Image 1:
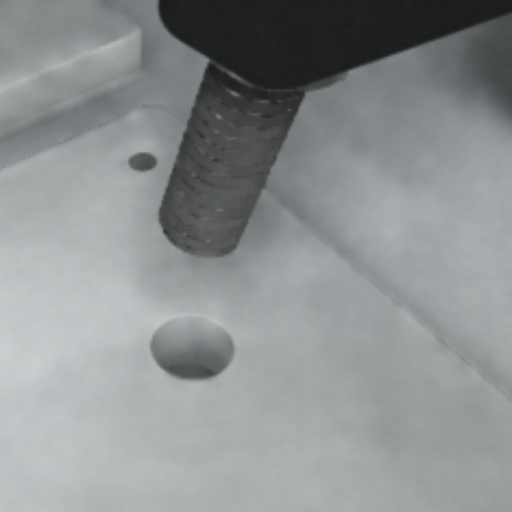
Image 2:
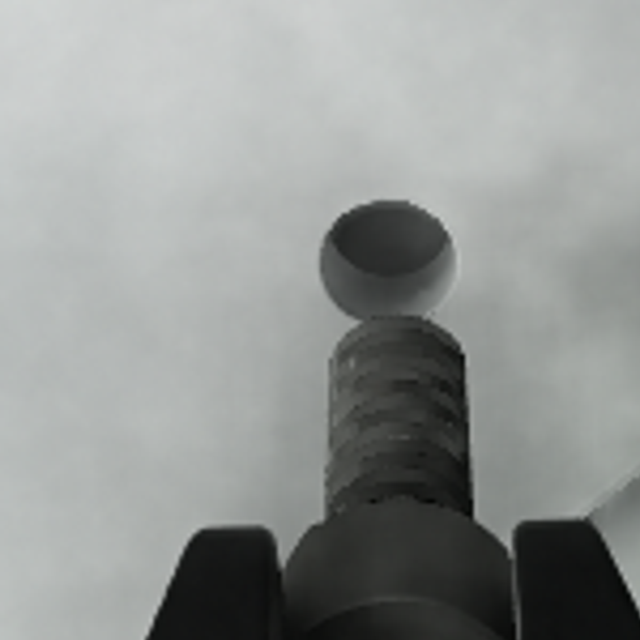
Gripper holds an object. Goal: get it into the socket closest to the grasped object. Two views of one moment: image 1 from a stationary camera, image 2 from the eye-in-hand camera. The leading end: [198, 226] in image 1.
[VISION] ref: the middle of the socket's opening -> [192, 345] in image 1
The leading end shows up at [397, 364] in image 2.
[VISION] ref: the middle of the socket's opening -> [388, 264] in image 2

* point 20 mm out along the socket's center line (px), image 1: [202, 211]
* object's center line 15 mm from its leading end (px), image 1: [248, 98]
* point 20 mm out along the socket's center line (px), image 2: [385, 387]
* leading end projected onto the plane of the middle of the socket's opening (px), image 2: [398, 259]
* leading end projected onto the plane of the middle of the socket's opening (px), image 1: [189, 340]
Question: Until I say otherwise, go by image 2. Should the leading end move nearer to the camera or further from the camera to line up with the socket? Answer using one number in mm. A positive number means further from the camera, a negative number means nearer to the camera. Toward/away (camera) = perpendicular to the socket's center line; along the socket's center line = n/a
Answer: +0.3
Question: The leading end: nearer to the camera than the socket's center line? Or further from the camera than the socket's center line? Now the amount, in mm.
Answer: nearer, 0.3 mm
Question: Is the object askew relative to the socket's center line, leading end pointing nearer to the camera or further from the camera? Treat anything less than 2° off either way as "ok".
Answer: nearer
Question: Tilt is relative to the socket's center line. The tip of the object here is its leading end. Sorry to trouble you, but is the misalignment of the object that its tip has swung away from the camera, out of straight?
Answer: No
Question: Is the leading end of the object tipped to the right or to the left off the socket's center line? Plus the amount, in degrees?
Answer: left, 1°
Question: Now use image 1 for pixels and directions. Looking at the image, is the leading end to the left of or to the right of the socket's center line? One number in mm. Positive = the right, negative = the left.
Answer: -0.3
